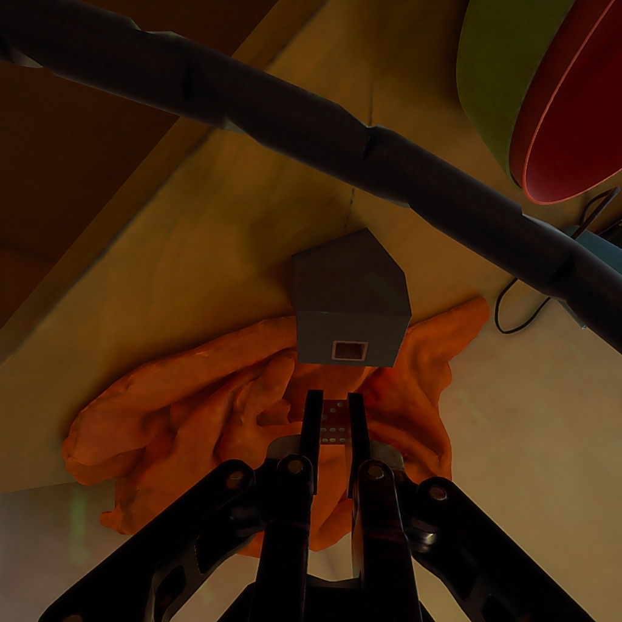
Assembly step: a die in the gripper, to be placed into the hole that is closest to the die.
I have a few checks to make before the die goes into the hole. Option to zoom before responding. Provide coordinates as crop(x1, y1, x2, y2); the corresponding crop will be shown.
crop(250, 280, 430, 460)
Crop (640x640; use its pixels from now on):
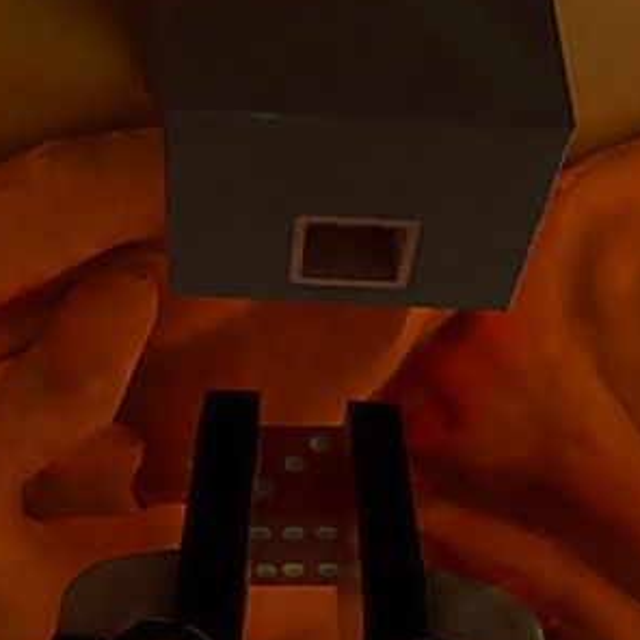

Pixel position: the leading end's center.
[295, 460]

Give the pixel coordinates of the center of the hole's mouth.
[352, 253]

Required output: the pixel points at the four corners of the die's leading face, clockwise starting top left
[237, 423], [349, 422], [351, 495], [244, 495]

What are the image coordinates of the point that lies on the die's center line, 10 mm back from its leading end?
[294, 524]

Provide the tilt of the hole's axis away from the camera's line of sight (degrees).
56°

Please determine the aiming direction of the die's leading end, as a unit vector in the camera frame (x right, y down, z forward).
[0.06, -0.57, 0.82]

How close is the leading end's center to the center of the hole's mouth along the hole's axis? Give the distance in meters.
0.034 m

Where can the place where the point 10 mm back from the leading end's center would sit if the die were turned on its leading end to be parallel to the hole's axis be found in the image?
[294, 535]

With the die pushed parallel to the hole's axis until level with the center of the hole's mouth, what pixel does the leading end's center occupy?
[297, 242]

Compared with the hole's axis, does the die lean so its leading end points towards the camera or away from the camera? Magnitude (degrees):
away, 15°

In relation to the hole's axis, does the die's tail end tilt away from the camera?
no

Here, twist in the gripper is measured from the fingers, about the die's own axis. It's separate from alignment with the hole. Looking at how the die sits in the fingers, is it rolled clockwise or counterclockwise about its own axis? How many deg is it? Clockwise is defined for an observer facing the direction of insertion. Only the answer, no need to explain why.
counterclockwise, 6°

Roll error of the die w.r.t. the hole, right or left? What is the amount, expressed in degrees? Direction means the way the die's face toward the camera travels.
left, 6°

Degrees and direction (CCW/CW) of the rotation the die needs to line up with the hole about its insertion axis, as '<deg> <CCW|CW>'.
6 CW

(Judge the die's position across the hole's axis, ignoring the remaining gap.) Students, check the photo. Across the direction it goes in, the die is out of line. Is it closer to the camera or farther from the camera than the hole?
Closer

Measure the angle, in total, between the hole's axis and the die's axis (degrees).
15°
